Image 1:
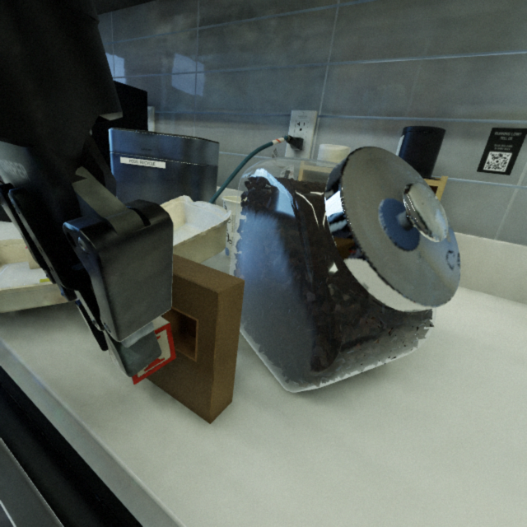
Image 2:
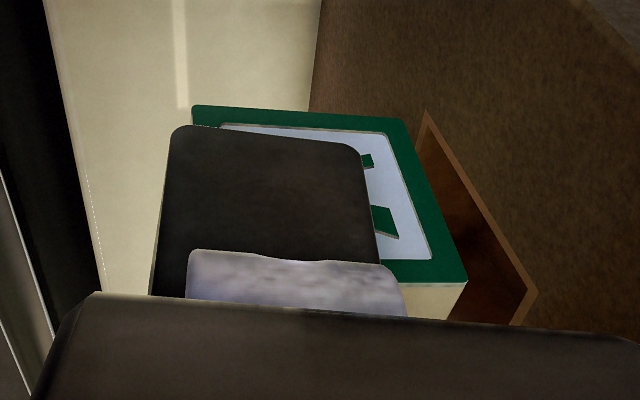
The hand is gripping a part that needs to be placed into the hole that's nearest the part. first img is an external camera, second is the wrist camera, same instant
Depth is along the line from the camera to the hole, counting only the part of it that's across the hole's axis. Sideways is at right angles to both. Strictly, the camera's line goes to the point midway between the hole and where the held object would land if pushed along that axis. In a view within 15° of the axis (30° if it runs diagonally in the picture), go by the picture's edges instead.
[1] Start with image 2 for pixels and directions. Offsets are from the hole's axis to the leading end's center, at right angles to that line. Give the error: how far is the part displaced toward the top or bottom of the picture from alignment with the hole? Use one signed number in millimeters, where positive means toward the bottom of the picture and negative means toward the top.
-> -1.5 mm

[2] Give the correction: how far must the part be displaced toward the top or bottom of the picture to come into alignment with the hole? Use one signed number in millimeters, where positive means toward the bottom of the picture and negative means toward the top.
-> +1.5 mm

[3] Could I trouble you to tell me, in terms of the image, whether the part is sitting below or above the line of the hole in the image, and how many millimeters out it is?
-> Above, 1.5 mm

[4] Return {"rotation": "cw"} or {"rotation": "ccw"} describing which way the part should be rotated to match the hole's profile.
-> {"rotation": "cw"}

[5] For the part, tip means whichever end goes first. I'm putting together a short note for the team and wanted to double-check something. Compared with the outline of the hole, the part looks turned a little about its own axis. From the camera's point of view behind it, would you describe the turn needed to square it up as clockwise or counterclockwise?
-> Clockwise

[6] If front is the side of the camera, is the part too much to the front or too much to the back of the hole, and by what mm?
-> Too much to the front, 7.1 mm.

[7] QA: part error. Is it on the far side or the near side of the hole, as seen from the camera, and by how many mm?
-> Near side, 7.1 mm

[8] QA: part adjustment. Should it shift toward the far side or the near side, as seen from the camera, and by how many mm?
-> Far side, 7.1 mm

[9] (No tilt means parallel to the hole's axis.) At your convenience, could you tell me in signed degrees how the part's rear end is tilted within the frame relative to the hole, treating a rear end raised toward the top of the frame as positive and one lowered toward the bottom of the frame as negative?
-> +11°

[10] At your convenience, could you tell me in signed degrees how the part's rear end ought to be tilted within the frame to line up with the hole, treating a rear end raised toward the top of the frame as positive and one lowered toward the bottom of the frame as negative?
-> -11°

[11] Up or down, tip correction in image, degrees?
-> Up 11°
